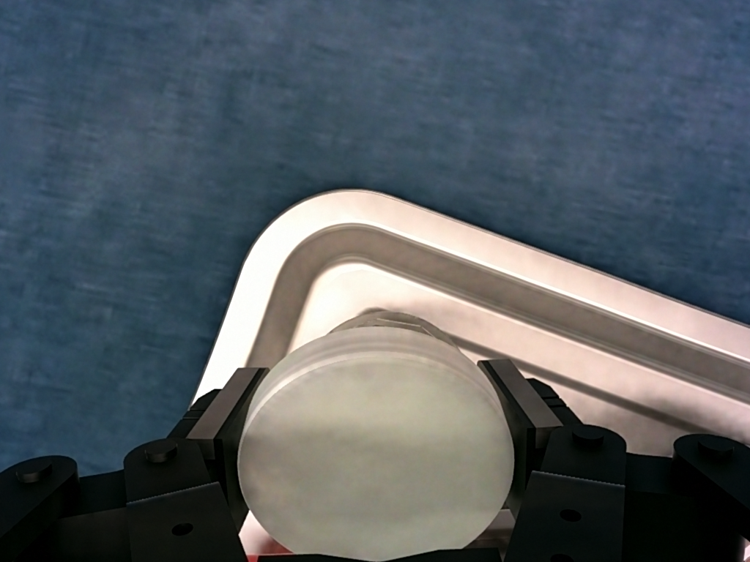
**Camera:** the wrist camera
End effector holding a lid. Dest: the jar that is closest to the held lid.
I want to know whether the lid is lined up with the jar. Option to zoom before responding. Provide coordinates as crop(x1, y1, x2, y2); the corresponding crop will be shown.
crop(160, 112, 610, 562)
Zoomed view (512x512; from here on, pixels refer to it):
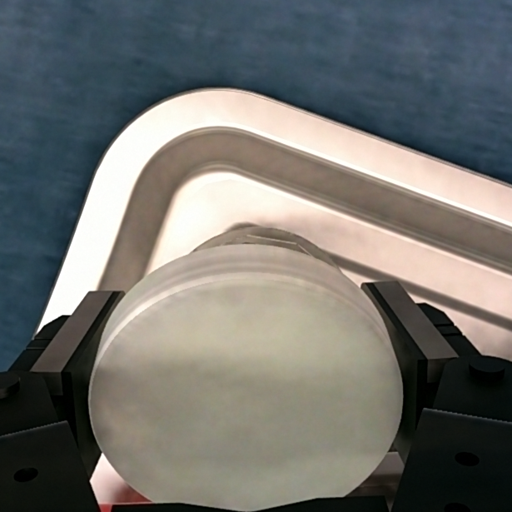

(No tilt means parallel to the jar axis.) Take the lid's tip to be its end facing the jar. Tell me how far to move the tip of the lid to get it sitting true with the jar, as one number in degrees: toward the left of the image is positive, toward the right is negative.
-4°

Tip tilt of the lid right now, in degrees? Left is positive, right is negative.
+4°

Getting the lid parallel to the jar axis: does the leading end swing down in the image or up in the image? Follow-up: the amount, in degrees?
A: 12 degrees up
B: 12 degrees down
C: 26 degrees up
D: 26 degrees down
D

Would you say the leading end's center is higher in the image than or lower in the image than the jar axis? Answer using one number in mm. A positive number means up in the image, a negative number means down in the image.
0.0
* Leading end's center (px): (245, 372)
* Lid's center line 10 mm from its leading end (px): (246, 410)
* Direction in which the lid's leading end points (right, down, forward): [-0.02, -0.41, 0.91]
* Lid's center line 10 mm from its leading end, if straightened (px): (241, 384)
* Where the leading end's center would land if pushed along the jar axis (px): (255, 337)
